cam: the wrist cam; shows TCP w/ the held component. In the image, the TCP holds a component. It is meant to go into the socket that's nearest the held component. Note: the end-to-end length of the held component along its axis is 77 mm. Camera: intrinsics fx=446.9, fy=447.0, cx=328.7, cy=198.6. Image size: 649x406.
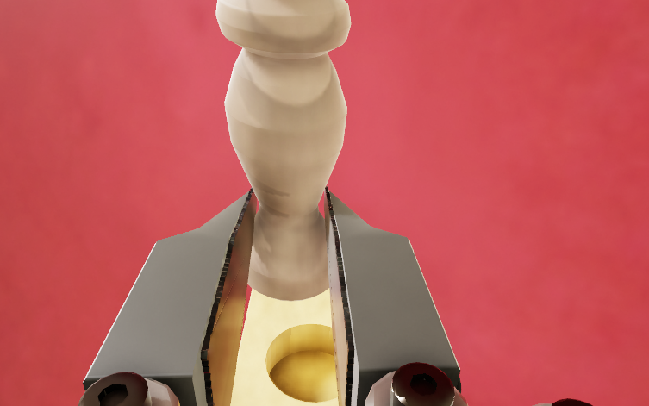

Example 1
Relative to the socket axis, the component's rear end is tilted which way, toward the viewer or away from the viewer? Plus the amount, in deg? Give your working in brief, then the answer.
Leading end at [290, 272]
50 mm back along its center line: [297, 76]
If it were straight, that would be at [295, 77]
The difference has a component of 1.0 px away from the viewer
At about 2.23 px/mm, that's 1.0 / 2.23 = 0.4 mm
Its rear end leans asin(0.4 / 50) = 0° that way
Final answer: 0°
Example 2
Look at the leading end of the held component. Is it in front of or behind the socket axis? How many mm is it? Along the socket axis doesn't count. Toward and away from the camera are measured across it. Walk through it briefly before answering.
Leading end at [290, 272], socket at [313, 359]
Gap along the axis ≈ 28.4 mm
Pushed straight in, it lands at [288, 341]
Its miss has a component of 17.6 px away from the viewer
Scale that way ≈ 3.15 px/mm
Offset = 17.6 / 3.15 = 5.6 mm
Final answer: 5.6 mm behind
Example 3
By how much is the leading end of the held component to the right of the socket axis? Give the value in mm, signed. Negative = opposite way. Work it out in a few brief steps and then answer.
Leading end at [290, 272], socket at [313, 359]
Gap along the axis ≈ 28.4 mm
Pushed straight in, it lands at [288, 341]
Its miss has a component of 25.8 px to the left
Scale that way ≈ 3.58 px/mm
Offset = 25.8 / 3.58 = 7.2 mm
Final answer: -7.2
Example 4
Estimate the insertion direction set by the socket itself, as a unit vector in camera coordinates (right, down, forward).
[-0.07, 0.79, 0.61]
